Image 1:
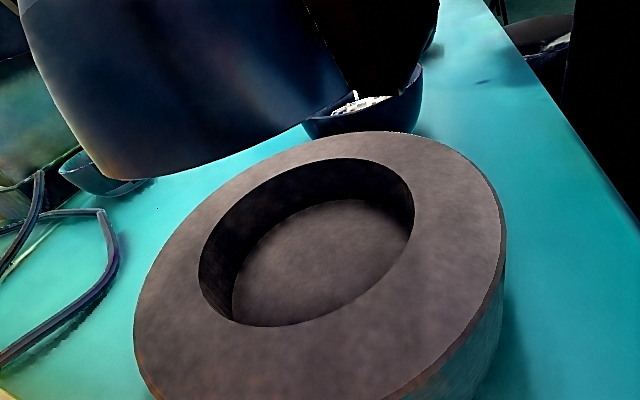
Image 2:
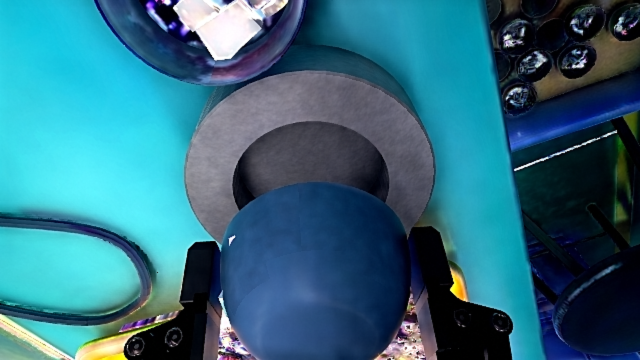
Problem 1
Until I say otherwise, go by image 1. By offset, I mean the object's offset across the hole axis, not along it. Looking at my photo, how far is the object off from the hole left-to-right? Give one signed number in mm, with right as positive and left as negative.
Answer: +1 mm
